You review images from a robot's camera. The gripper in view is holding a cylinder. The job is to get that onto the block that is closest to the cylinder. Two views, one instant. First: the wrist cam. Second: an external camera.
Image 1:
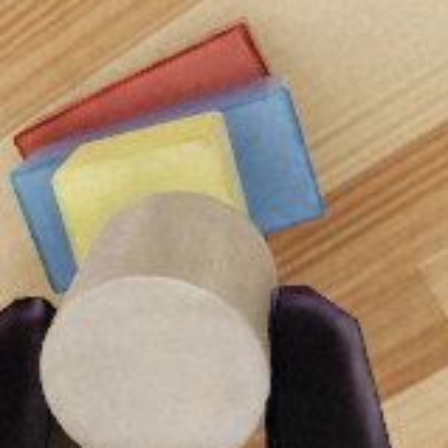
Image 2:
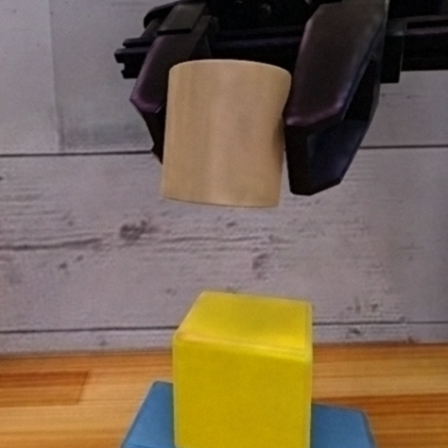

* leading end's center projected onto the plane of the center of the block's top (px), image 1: (193, 228)
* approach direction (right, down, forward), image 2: [0.02, 0.99, 0.16]
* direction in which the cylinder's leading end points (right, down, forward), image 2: [-0.07, 0.99, 0.09]
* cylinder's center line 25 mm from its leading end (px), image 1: (158, 362)
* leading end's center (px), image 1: (181, 279)
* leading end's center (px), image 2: (218, 200)
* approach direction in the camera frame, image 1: [0.07, -0.36, 0.93]
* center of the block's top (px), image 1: (152, 233)
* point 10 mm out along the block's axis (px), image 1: (146, 249)
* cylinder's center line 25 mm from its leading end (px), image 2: (227, 95)
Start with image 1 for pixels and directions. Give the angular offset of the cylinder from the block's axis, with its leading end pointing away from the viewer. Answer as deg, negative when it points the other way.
-7
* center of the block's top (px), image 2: (247, 315)
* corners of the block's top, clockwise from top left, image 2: (201, 288), (312, 299), (312, 355), (170, 335)
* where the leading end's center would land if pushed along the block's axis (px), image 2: (219, 310)
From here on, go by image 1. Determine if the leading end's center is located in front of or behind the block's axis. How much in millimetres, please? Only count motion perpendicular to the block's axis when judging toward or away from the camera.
in front, 2.9 mm
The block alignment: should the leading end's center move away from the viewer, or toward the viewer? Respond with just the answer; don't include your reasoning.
away
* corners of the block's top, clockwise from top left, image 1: (47, 177), (215, 134), (255, 289), (93, 325)
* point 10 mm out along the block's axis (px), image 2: (247, 276)
